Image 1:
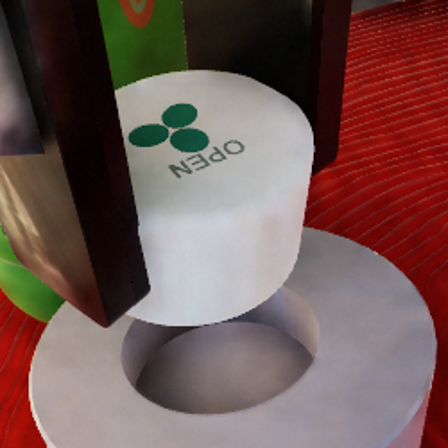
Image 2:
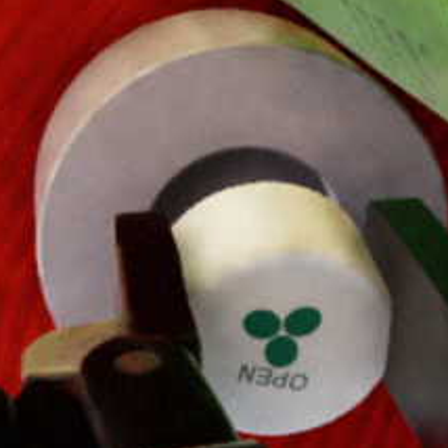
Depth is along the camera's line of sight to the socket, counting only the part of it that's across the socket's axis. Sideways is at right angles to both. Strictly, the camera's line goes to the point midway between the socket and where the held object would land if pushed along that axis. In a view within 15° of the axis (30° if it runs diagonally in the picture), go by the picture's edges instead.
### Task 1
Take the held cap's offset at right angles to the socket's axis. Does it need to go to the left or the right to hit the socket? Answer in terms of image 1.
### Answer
right

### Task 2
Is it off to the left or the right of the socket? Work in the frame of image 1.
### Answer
left

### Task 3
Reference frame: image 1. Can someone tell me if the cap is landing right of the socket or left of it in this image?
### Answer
It's landing left of it.

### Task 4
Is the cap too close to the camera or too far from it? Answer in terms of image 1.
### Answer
Too far

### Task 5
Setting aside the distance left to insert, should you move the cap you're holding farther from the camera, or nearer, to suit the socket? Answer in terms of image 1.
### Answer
Nearer

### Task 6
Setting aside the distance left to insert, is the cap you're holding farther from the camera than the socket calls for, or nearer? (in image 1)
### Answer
Farther

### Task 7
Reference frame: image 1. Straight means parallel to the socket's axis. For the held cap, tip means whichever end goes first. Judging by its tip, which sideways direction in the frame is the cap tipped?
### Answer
Left

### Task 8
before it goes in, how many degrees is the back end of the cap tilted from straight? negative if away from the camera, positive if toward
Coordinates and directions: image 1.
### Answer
+9°

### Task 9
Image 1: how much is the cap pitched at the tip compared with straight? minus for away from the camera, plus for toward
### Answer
-9°
